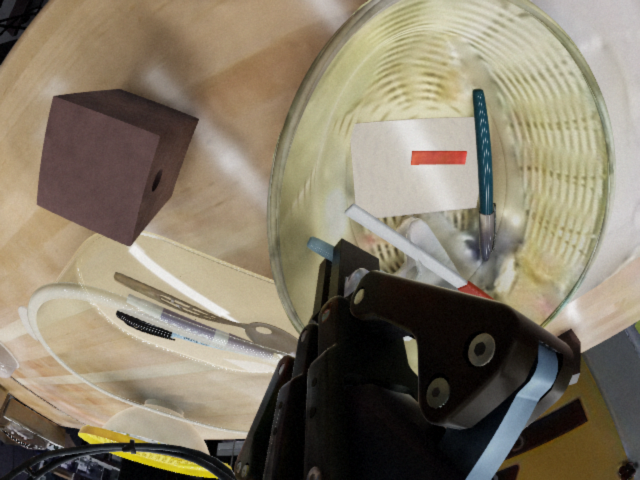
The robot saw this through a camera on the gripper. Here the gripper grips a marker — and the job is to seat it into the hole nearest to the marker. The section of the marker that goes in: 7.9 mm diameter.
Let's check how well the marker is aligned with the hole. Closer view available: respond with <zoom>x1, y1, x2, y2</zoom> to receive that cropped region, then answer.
<zoom>70, 20, 380, 330</zoom>
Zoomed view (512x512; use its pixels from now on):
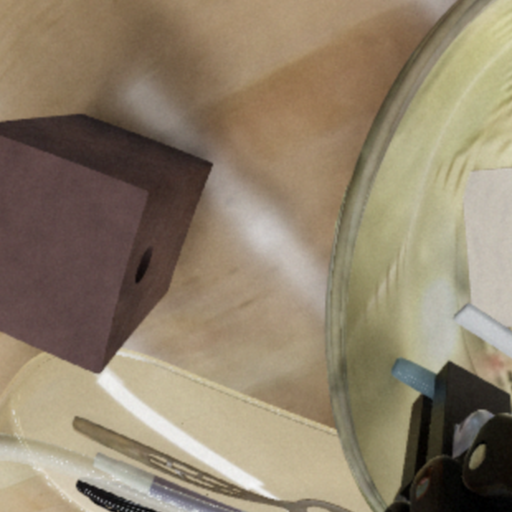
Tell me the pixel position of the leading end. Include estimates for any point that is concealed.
(393, 364)
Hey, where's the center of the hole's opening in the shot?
(144, 264)
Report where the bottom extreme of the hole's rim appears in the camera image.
(136, 283)
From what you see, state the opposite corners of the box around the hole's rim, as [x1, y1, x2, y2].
[135, 245, 152, 283]
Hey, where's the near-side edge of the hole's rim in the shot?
(139, 262)
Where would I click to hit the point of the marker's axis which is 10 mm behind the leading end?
(424, 381)
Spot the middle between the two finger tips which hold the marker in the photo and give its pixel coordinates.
(459, 399)
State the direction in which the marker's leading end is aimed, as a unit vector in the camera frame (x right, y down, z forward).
[-0.86, -0.47, -0.20]
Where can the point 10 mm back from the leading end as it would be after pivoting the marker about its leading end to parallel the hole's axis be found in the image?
(425, 377)
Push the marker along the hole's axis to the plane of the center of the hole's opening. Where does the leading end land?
(146, 265)
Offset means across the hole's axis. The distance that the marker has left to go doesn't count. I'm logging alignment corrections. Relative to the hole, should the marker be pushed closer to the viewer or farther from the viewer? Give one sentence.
It should be pushed closer to the viewer.
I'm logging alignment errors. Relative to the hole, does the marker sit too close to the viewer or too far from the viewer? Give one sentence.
It sits too far from the viewer.
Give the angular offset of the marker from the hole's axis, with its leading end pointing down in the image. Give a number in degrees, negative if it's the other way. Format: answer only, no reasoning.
-7
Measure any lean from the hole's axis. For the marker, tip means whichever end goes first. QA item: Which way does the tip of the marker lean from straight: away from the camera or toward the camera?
The tip leans 6° away from the camera.
